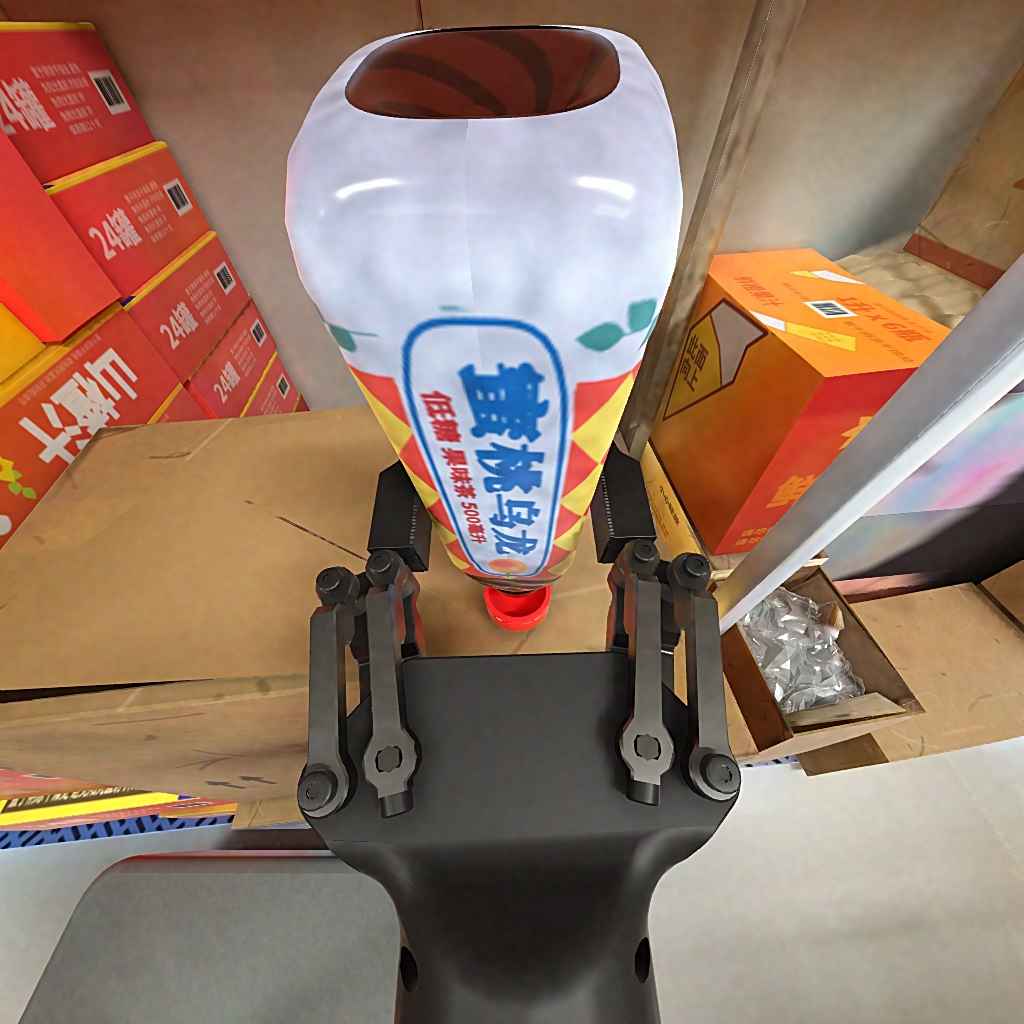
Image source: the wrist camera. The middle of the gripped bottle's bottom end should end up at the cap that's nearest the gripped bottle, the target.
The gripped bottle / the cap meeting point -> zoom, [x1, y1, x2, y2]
[390, 310, 700, 620]
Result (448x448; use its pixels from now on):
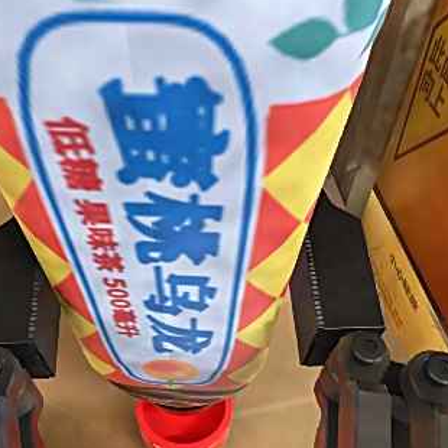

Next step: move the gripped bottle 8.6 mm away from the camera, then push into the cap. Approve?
No. That move goes the wrong way. Swing the gripped bottle's rear end 10 degrees away from the camera, pivoting on its lower end. Shift the gripped bottle 8.6 mm toward the camera. Then guide it straight in.

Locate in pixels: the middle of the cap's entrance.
[184, 404]

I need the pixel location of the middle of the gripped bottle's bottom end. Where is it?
[183, 375]

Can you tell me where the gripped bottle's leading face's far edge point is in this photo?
[182, 337]

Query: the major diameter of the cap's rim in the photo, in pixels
84 px

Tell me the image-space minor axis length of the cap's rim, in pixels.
75 px

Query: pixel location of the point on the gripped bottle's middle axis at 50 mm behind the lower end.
[180, 323]

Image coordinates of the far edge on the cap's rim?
[182, 368]

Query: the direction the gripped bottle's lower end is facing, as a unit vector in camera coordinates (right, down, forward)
[0.03, 0.47, 0.88]

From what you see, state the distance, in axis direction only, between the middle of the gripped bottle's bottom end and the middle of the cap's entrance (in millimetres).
8.5 mm

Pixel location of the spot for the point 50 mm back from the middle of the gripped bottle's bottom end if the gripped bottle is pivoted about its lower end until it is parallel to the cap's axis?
[180, 300]

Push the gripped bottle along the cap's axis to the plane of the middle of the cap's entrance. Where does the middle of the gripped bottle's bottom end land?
[184, 385]

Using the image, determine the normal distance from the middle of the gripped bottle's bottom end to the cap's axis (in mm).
8.7 mm
